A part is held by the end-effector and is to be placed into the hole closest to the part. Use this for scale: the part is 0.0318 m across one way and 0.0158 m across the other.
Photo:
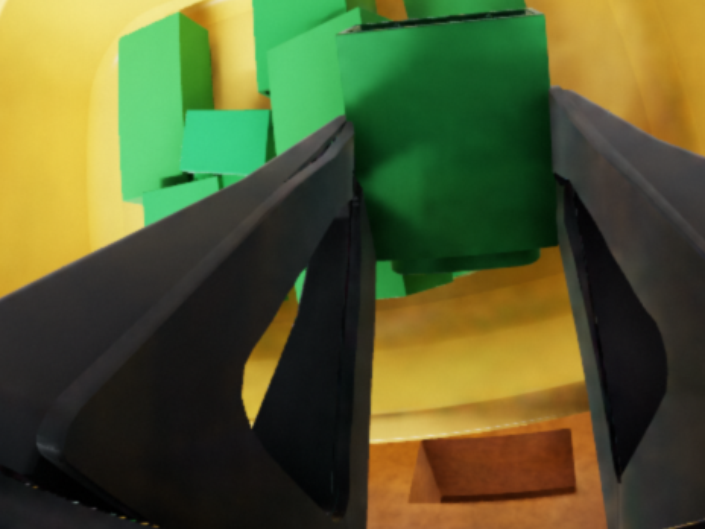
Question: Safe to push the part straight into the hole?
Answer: No. Tilt the part's tail end 5.1° left, pivoting on its leading end. Roll it 4.7° clockwise, as seen from its tail end. Shift the part 4.4 mm left and 2.6 mm closer to the camera. Then guide it straight in.
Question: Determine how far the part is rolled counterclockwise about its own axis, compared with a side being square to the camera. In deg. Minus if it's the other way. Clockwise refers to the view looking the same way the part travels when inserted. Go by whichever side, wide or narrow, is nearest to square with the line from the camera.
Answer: -2.7
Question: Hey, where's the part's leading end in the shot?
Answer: [465, 257]
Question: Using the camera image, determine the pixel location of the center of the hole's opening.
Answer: [492, 467]
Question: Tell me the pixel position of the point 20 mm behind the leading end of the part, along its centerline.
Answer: [454, 155]
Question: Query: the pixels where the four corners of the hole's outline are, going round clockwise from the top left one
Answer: [420, 439], [570, 427], [576, 493], [407, 503]
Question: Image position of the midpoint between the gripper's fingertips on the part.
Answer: [452, 137]
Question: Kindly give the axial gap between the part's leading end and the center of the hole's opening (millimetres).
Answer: 57.2
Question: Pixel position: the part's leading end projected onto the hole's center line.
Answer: [443, 269]
